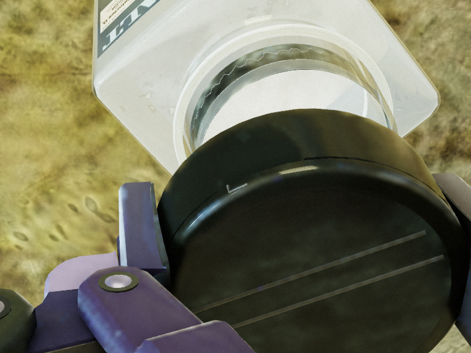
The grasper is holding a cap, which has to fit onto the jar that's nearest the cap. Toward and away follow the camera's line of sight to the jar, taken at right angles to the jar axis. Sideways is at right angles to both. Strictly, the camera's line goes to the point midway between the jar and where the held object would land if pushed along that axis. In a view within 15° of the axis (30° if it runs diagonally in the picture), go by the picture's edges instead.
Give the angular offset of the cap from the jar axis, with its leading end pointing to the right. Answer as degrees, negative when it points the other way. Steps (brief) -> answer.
Leading end at (293, 227)
10 mm back along its center line: (304, 261)
If it were straight, that would be at (305, 257)
The difference has a component of 2.6 px to the left
At about 5.49 px/mm, that's 2.6 / 5.49 = 0.5 mm
Its tail end leans asin(0.5 / 10) = 3° that way, so its leading end points to the right
Final answer: 3
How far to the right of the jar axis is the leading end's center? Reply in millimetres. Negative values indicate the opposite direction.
-6.0
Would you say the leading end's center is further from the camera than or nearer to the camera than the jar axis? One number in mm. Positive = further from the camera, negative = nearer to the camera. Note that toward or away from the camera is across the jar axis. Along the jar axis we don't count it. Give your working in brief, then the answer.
Leading end at (293, 227), jar at (296, 159)
Gap along the axis ≈ 35.4 mm
Pushed straight on, it lands at (261, 143)
Its miss has a component of 27.2 px nearer to the camera
Scale that way ≈ 3.71 px/mm
Offset = 27.2 / 3.71 = 7.3 mm
Final answer: -7.3
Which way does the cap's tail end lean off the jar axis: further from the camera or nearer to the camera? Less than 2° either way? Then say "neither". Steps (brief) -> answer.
Leading end at (293, 227)
10 mm back along its center line: (304, 261)
If it were straight, that would be at (305, 257)
The difference has a component of 3.7 px further from the camera
At about 4.46 px/mm, that's 3.7 / 4.46 = 0.8 mm
Its tail end leans asin(0.8 / 10) = 5° that way, so its leading end points nearer to the camera
Final answer: further
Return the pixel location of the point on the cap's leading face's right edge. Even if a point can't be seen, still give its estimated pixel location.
(432, 180)
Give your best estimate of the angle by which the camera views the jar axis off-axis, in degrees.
31°
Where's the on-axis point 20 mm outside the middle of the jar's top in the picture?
(316, 204)
